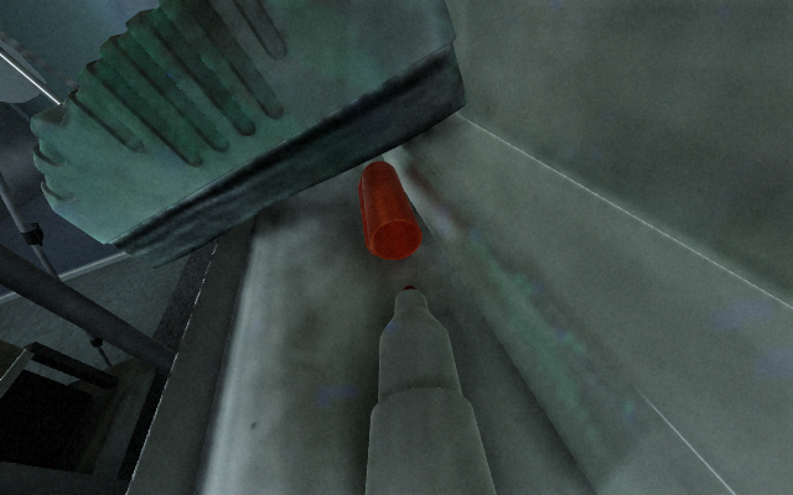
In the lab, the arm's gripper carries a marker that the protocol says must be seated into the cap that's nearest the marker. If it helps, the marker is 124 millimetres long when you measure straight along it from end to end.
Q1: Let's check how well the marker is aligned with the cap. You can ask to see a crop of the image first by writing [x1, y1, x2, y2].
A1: [240, 150, 510, 420]
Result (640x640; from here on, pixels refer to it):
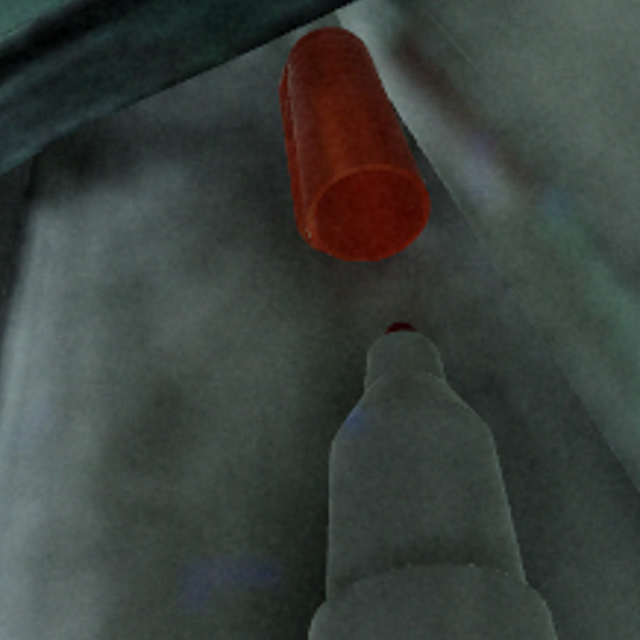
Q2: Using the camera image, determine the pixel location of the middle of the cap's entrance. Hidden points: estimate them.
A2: (369, 215)
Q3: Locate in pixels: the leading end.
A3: (399, 328)
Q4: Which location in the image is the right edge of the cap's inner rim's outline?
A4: (423, 201)
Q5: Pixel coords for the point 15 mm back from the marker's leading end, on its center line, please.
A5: (411, 445)
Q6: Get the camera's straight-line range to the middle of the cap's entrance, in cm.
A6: 8.3 cm
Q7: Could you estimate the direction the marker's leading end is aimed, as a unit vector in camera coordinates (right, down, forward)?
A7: [-0.03, -0.54, 0.84]
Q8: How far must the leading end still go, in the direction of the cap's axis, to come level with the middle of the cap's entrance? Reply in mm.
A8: 19 mm
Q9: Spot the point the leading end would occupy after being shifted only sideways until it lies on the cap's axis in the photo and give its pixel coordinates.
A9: (398, 326)
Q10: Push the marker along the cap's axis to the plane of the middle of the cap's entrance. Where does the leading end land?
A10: (370, 218)
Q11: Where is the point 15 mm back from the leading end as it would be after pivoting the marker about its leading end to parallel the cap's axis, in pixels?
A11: (434, 456)
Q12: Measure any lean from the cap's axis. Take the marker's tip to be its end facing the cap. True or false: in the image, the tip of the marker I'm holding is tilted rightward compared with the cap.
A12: True
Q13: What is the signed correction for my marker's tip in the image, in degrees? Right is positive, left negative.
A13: -6°
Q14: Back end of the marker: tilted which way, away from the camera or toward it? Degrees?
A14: Toward the camera, 9°
